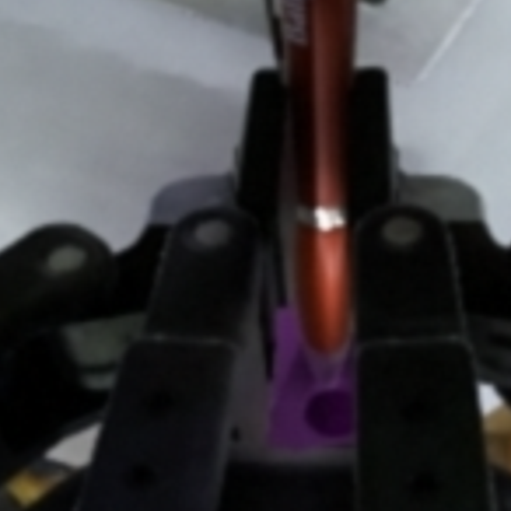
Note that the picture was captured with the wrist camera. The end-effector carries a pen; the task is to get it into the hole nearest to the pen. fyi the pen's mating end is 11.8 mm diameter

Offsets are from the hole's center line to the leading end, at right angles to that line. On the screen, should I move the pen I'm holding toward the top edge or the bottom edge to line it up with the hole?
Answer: bottom

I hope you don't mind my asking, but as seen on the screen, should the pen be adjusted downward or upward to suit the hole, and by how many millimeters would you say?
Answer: Downward, 6.3 mm

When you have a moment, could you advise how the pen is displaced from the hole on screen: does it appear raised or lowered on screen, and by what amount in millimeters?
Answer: Raised, 6.3 mm

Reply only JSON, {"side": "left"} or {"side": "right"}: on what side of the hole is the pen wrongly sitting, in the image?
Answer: {"side": "left"}

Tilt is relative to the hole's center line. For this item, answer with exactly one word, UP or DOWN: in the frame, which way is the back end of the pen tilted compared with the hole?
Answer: UP

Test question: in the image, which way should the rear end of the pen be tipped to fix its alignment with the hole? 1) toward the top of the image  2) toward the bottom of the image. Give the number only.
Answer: 2

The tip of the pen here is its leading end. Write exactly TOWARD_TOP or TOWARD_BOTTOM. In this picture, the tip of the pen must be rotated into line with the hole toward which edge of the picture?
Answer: TOWARD_TOP
